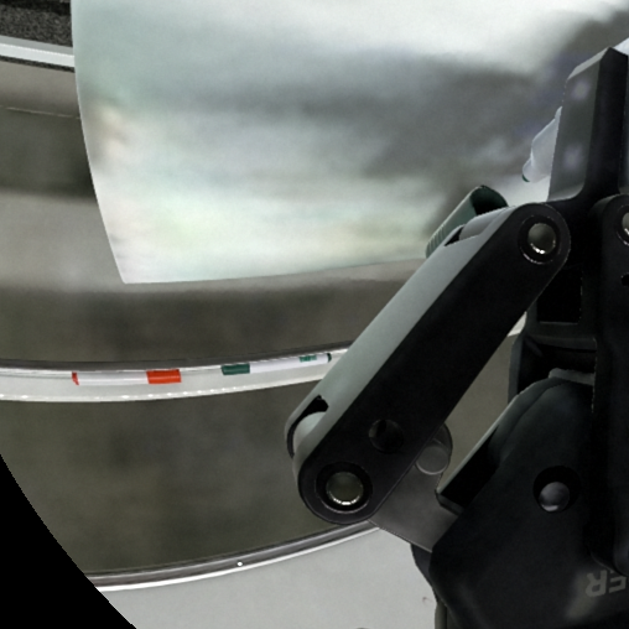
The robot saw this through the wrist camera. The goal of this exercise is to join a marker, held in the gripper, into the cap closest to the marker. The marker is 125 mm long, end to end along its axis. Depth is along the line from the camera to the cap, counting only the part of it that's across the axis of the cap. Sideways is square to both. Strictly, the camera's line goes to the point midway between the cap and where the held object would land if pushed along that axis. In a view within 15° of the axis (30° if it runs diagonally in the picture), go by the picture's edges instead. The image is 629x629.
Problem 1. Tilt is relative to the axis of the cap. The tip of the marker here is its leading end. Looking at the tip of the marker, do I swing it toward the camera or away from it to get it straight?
Toward

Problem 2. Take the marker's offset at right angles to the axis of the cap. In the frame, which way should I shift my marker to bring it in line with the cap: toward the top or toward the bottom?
top

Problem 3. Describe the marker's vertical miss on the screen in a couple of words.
Too far down

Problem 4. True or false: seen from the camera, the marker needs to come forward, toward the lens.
False
